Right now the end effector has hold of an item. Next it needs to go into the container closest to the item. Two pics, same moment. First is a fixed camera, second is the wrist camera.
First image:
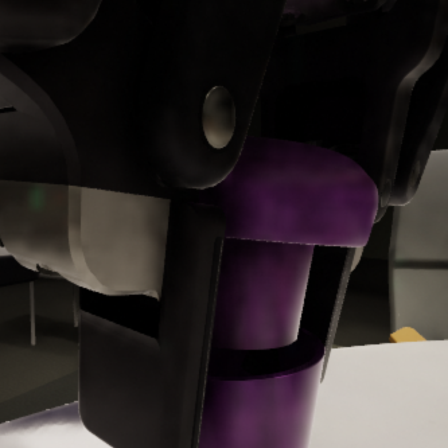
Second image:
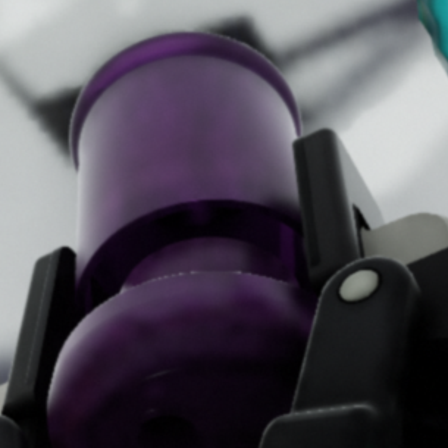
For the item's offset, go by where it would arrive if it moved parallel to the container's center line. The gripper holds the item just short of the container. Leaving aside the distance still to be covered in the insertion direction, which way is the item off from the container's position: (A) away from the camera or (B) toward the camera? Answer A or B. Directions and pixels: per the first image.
B
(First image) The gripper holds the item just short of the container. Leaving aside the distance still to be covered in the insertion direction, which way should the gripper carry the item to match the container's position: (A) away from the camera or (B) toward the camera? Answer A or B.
A
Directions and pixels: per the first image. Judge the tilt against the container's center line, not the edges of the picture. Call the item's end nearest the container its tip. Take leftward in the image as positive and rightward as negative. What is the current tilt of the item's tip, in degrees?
3°
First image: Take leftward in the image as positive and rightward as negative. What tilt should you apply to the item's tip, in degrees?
-3°
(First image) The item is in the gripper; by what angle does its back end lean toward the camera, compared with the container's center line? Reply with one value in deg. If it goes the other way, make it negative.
-2
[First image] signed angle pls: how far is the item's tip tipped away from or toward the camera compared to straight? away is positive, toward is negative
-2°
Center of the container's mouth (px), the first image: (218, 336)
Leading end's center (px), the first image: (222, 325)
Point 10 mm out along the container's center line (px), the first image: (220, 289)
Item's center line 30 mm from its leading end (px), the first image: (242, 157)
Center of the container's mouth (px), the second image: (208, 308)
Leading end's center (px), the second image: (210, 310)
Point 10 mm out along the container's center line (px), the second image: (213, 351)
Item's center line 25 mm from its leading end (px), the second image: (213, 430)
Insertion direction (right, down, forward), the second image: [-0.09, -0.64, 0.76]
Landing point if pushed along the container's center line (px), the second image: (209, 297)
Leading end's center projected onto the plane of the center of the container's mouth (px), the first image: (222, 340)
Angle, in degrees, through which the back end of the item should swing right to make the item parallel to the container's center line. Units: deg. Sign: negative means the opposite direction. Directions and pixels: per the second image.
4
